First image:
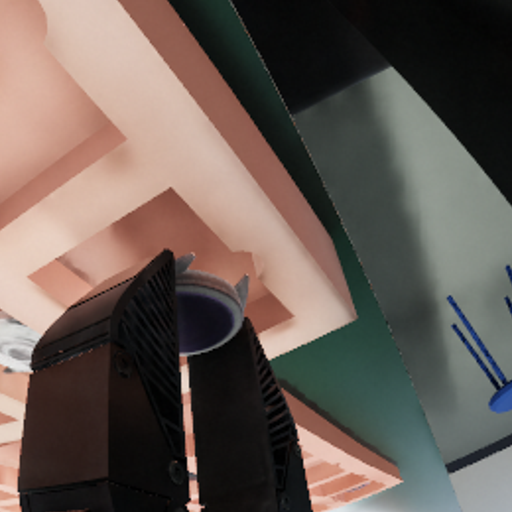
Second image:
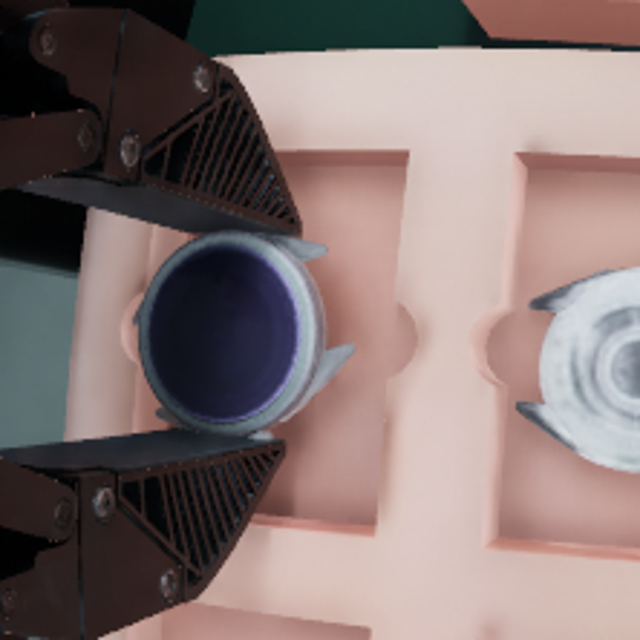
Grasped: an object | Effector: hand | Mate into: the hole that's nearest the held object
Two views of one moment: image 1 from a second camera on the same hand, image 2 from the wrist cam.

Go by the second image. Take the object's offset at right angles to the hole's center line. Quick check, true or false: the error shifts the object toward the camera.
False
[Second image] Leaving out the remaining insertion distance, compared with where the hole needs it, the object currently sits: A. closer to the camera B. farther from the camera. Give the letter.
B
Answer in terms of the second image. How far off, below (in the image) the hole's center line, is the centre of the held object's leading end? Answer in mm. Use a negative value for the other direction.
-0.1
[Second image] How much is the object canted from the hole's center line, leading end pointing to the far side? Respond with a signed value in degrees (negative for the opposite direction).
0
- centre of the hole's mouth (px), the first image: [169, 301]
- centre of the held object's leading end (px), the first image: [177, 301]
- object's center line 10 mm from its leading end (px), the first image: [179, 326]
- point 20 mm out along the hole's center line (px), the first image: [173, 351]
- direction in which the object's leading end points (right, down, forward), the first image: [-0.11, -0.58, 0.81]
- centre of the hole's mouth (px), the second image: [258, 337]
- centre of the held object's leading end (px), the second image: [242, 334]
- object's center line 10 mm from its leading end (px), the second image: [220, 333]
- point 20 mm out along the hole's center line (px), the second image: [214, 332]
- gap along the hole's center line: 1.6 mm
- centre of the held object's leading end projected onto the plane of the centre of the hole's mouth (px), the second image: [245, 335]
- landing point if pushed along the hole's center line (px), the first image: [177, 298]
